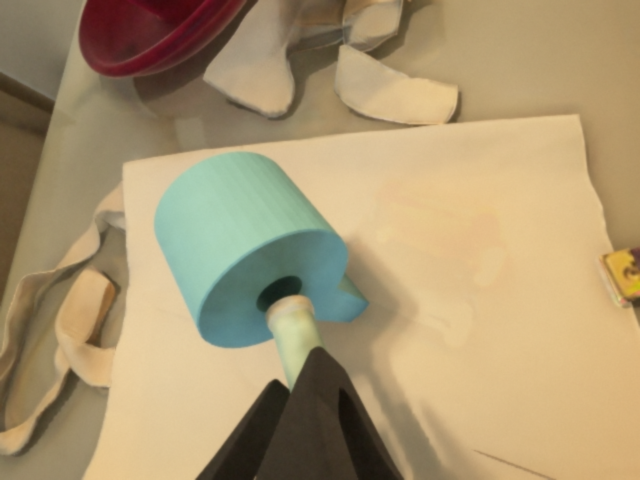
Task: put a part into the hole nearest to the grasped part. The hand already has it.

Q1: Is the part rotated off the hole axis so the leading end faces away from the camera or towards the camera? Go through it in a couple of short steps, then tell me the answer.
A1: Leading end at [287, 308]
20 mm back along its center line: [304, 356]
If it were straight, that would be at [315, 351]
The difference has a component of 1.5 px towards the camera
At about 1.07 px/mm, that's 1.5 / 1.07 = 1.4 mm
Its tail end leans asin(1.4 / 20) = 4° that way, so its leading end points away from the camera
Answer: away
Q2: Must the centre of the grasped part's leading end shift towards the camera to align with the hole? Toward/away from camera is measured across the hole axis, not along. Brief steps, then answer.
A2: Leading end at [287, 308], hole at [279, 294]
Gap along the axis ≈ 3.6 mm
Pushed straight in, it lands at [283, 301]
Its miss has a component of 8.1 px away from the camera
Scale that way ≈ 1.34 px/mm
Offset = 8.1 / 1.34 = 6.0 mm
Answer: yes
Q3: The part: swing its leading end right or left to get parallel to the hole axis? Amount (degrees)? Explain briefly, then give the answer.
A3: Leading end at [287, 308]
20 mm back along its center line: [304, 356]
If it were straight, that would be at [315, 351]
The difference has a component of 11.9 px left
At about 2.95 px/mm, that's 11.9 / 2.95 = 4.0 mm
Its tail end leans asin(4.0 / 20) = 12° that way, so its leading end points right
Answer: 12 degrees left
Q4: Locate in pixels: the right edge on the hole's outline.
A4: [301, 280]
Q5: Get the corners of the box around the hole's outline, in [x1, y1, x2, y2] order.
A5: [256, 275, 302, 312]
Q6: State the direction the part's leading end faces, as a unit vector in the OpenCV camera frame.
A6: [-0.33, -0.70, 0.63]
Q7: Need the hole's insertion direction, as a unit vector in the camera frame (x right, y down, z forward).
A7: [-0.52, -0.65, 0.55]
